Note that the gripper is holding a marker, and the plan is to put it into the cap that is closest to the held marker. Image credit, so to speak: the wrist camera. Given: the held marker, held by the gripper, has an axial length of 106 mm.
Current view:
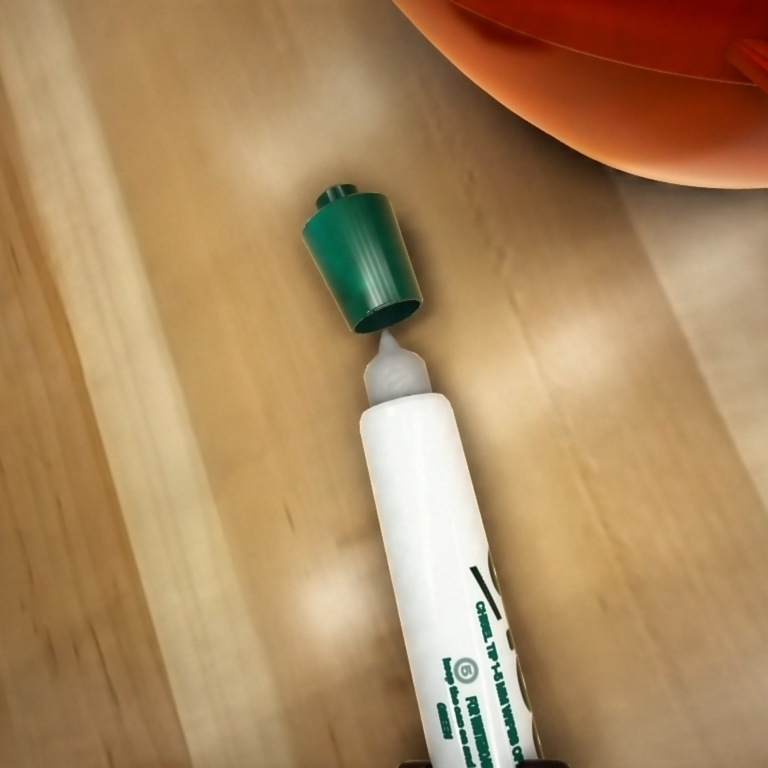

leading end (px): [385, 331]
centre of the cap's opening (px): [387, 317]
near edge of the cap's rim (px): [383, 307]
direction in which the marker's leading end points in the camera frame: [-0.22, -0.94, 0.24]
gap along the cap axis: 3.0 mm
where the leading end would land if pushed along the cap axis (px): [379, 317]
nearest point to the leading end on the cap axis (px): [393, 331]
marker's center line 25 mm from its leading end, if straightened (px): [436, 453]
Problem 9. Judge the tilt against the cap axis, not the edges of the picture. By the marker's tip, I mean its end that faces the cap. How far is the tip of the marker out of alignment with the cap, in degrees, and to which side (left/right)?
9 degrees, right
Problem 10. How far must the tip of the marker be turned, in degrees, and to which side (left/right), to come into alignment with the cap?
9 degrees, left
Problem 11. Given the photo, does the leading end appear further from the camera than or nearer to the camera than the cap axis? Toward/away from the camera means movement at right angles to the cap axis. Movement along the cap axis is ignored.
nearer
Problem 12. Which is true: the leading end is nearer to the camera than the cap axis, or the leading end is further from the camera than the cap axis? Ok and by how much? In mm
nearer, 2.2 mm
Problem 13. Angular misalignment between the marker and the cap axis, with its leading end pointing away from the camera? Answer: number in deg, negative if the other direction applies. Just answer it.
4
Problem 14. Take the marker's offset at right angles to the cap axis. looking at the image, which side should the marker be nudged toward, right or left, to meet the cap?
right
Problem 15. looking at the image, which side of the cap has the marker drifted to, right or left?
left
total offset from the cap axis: 2.7 mm
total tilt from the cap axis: 10 degrees
